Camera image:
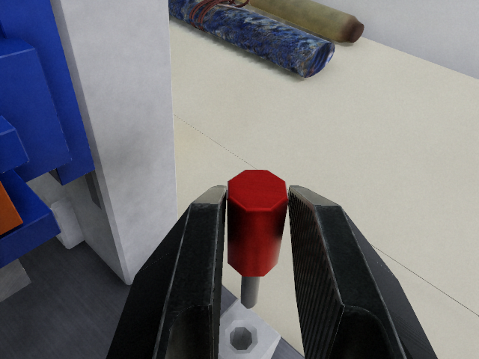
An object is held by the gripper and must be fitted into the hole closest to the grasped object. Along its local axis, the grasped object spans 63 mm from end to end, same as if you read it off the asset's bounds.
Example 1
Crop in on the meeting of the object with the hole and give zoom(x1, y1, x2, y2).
zoom(200, 239, 320, 359)
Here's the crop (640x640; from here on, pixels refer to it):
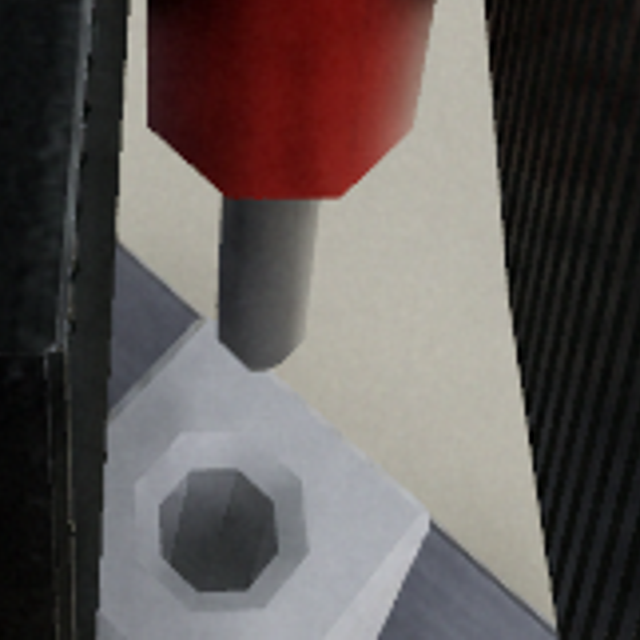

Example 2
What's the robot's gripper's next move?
Tilt the object's tail end 5 deg to the right, pivoting on its lower end. Shift the object 4.4 mm toward the viewer. Then guide it straight in.

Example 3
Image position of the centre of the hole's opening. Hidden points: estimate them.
[220, 518]

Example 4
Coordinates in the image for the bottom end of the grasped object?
[257, 355]

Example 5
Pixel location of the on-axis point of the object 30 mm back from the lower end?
[275, 119]

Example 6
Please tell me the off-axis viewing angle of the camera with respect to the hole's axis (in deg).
22 deg

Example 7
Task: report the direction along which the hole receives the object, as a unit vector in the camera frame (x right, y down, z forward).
[-0.10, 0.71, 0.69]

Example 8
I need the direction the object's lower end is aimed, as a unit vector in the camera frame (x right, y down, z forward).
[-0.02, 0.72, 0.69]

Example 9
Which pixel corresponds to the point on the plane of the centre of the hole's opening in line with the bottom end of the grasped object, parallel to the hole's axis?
[230, 460]
